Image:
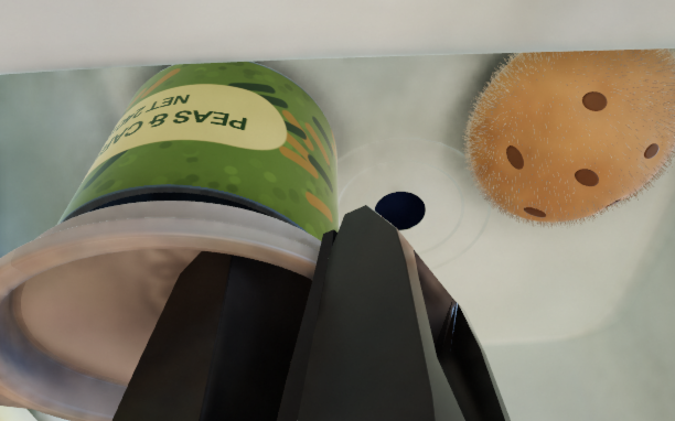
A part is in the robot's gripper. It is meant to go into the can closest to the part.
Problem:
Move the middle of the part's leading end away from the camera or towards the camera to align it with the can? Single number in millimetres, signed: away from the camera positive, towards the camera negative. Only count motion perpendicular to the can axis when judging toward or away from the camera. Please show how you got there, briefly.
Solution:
Leading end at (194, 314), can at (198, 298)
Gap along the axis ≈ 16.2 mm
Pushed straight in, it lands at (210, 249)
Its miss has a component of 50.0 px towards the camera
Scale that way ≈ 3.12 px/mm
Offset = 50.0 / 3.12 = 16.0 mm
Answer: 16.0
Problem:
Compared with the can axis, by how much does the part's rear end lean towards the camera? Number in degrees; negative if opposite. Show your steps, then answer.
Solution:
If it were straight, the part would be seen about 54° from end-on
It's seen about 57° from end-on
Its rear end leans 57 - 54 = 3° away from the camera, so its leading end points towards the camera
Answer: -3
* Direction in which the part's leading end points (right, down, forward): [-0.10, -0.73, 0.68]
